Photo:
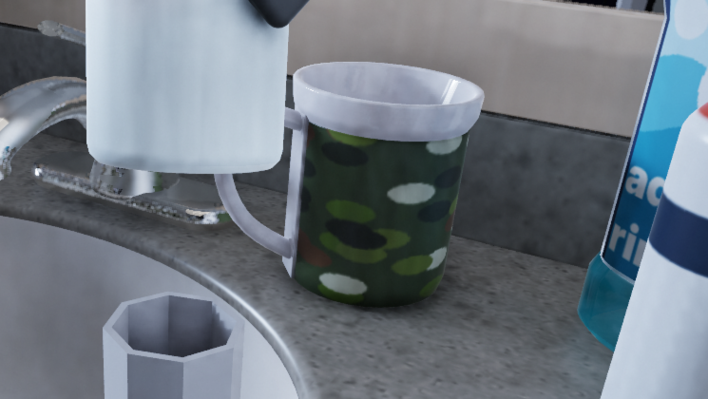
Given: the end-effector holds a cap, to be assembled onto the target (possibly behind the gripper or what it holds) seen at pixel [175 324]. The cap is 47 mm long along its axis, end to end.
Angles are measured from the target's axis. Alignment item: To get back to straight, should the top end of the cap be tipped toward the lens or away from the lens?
The top end should be tipped 13° toward the lens.

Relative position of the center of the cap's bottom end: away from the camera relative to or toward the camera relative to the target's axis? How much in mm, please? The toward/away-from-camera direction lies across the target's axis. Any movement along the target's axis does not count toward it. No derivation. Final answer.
Toward, 2.5 mm

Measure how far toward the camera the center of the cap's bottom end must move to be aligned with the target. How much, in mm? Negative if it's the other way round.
-2.5

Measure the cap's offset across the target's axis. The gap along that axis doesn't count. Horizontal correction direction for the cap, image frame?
left

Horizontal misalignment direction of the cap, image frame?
right

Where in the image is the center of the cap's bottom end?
[185, 164]

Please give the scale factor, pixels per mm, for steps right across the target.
5.8

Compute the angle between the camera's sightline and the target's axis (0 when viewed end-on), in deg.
60°

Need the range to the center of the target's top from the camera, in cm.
14.2 cm

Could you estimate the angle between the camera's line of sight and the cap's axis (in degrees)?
84°

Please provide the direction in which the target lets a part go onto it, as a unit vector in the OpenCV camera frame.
[-0.07, 0.90, 0.44]

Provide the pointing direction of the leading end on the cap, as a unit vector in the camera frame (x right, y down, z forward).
[-0.05, 0.97, 0.23]

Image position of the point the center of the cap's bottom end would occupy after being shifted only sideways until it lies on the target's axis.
[178, 158]

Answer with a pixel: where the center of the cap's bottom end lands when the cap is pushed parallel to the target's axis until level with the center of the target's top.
[181, 331]
